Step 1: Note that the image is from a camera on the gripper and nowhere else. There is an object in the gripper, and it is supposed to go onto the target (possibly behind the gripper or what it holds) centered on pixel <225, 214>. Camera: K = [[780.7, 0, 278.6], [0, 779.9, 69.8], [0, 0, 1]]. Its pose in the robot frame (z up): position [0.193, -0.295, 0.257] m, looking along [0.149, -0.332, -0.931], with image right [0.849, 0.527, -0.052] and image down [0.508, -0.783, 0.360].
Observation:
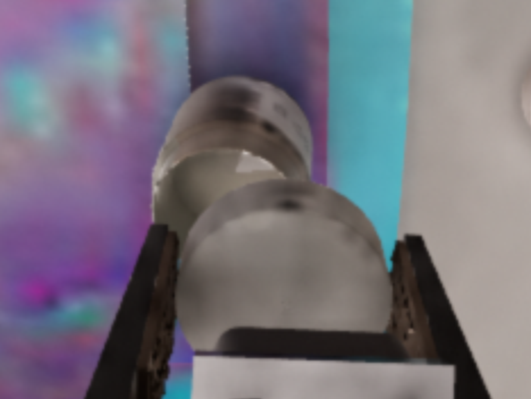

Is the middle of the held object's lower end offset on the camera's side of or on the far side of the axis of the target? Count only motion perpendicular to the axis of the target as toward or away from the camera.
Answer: camera's side
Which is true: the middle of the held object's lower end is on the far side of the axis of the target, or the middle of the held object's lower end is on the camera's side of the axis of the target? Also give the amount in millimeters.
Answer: 13.2 mm to the camera's side
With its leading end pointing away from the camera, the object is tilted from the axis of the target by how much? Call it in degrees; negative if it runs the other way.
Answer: 2
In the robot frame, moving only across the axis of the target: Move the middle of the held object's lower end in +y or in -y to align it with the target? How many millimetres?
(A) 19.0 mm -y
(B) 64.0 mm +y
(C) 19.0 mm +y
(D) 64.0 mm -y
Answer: A
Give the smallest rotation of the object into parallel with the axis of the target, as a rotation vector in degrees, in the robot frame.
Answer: [3, -2, 0]
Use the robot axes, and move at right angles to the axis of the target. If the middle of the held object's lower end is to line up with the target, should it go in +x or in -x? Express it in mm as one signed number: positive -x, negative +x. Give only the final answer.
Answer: 10.6
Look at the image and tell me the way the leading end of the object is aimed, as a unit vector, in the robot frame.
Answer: [-0.04, -0.05, -1.00]
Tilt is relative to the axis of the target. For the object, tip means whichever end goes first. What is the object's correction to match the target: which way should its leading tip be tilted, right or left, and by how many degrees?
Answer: Right, 3 degrees
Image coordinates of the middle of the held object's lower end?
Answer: [283, 266]
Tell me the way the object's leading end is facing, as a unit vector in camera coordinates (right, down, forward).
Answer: [-0.01, -0.34, 0.94]
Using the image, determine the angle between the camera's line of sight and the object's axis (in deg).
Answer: 34
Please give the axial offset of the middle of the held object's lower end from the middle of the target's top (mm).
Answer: 40.6
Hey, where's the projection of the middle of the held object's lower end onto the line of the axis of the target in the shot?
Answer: [207, 300]
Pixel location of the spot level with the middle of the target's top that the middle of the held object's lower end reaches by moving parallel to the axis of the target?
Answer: [289, 184]
